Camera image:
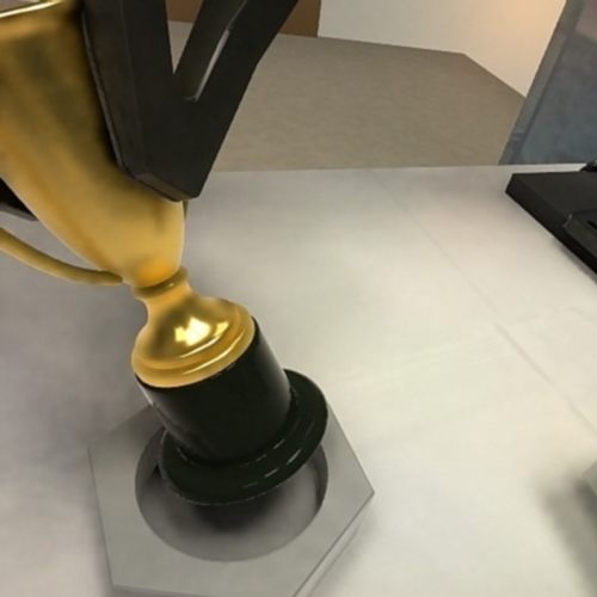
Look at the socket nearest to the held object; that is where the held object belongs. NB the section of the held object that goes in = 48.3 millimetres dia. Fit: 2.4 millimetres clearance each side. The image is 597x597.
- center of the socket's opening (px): x=236, y=470
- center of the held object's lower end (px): x=245, y=430
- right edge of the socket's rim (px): x=327, y=468
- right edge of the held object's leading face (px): x=328, y=407
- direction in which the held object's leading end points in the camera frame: [0.18, 0.72, 0.67]
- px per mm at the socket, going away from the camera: 3.0
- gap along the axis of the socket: 11.5 mm
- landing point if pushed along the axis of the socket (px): x=244, y=452

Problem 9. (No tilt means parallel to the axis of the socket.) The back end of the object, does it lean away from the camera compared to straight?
Yes

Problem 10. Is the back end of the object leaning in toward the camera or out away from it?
away

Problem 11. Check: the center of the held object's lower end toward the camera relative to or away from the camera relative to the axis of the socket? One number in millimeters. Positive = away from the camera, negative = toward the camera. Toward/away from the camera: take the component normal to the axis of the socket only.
+5.9

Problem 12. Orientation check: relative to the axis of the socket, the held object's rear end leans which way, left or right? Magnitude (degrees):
23° left

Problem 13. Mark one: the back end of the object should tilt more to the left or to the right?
right
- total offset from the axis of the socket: 6.2 mm
